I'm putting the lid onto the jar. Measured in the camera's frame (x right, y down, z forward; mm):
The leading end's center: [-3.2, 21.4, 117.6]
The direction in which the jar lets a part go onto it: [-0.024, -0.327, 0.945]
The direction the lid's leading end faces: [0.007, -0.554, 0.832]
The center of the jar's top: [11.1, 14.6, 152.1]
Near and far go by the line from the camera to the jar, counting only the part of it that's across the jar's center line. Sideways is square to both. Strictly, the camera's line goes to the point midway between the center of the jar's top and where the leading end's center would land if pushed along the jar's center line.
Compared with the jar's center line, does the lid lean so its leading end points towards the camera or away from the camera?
towards
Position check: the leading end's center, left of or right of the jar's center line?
left
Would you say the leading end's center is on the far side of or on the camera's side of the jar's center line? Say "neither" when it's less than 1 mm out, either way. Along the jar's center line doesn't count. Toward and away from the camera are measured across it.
camera's side
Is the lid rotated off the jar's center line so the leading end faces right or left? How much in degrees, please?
right, 3.4°
